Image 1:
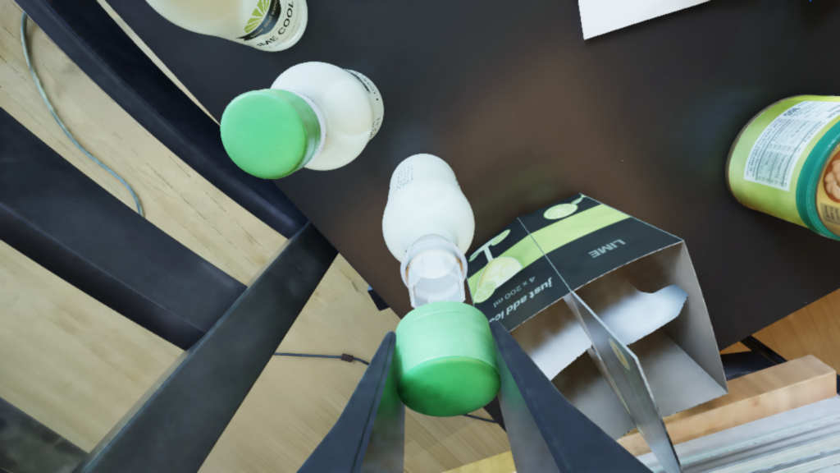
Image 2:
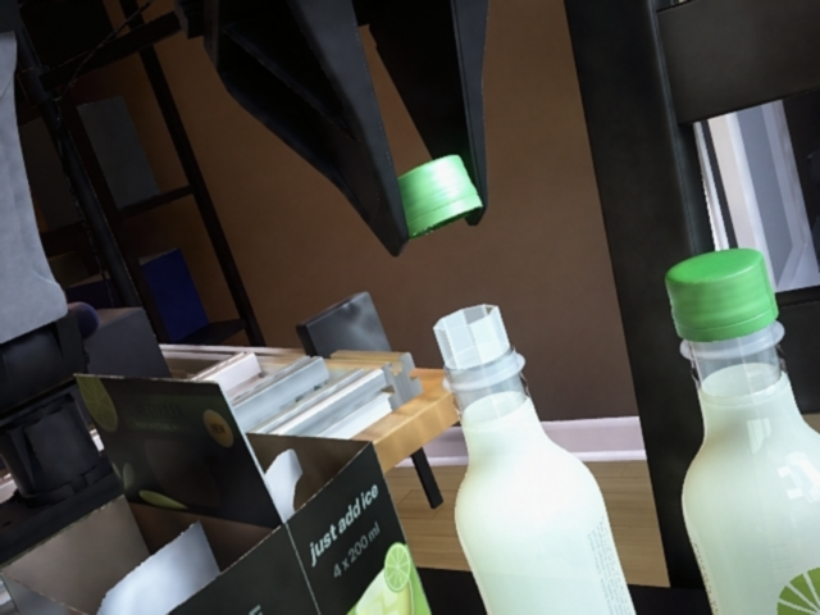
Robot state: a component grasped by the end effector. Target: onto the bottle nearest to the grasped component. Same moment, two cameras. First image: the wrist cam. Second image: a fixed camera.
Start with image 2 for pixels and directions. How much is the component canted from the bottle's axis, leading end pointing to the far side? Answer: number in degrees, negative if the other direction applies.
-12
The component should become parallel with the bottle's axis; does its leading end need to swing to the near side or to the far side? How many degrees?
far side, 12°
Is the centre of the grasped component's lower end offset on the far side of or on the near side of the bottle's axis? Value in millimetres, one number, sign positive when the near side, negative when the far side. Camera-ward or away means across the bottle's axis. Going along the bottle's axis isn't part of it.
4.2
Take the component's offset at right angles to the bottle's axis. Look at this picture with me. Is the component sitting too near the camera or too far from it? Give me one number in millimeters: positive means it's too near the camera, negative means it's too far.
+4.2 mm
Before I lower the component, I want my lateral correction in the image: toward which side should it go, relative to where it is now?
The left.
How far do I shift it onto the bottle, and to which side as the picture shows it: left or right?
1.9 mm to the left
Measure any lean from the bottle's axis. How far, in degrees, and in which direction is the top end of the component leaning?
6° to the left
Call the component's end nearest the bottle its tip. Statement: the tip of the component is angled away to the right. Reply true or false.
true
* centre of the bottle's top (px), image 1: (437, 293)
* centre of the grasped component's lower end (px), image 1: (442, 334)
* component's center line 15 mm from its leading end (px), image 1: (448, 384)
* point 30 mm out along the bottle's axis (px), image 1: (444, 348)
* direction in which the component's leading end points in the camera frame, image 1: [-0.05, -0.57, 0.82]
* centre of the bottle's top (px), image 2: (465, 317)
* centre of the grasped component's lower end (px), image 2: (442, 224)
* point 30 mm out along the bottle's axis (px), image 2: (435, 224)
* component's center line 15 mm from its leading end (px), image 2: (421, 177)
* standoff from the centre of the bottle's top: 29.9 mm
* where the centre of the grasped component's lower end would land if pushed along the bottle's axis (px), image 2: (472, 318)
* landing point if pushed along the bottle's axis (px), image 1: (435, 281)
